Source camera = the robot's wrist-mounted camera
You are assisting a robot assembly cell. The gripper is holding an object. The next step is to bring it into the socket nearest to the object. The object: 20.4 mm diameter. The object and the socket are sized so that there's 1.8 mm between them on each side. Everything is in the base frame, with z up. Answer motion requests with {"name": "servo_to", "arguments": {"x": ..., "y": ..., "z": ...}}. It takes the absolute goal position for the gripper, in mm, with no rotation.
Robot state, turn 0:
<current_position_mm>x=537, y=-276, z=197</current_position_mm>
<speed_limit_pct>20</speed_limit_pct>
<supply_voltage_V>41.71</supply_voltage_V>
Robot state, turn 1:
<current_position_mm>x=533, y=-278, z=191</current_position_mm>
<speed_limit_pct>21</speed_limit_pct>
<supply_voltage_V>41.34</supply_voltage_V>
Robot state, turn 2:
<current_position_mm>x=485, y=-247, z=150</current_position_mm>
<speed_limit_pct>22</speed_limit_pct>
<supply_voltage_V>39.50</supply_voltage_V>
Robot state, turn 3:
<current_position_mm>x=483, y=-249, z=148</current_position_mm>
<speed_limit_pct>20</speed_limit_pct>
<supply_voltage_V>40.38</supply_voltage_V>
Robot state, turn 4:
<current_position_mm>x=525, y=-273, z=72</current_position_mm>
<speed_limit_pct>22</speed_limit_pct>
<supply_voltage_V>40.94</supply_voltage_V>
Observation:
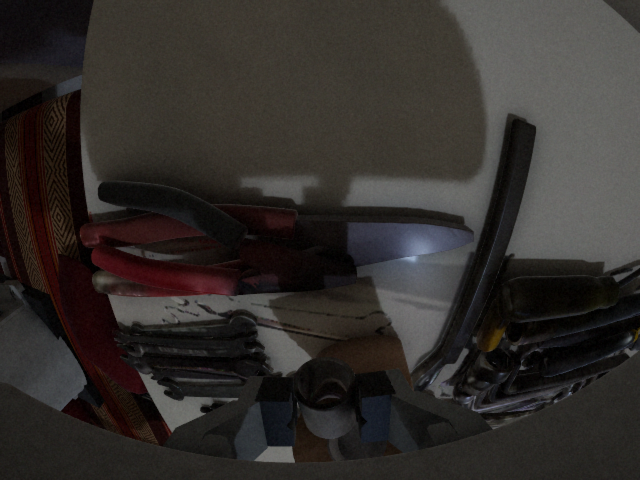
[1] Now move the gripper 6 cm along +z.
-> {"name": "servo_to", "arguments": {"x": 525, "y": -273, "z": 132}}
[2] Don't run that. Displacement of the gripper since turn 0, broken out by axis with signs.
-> x=-12, y=3, z=-125
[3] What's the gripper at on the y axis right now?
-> -273
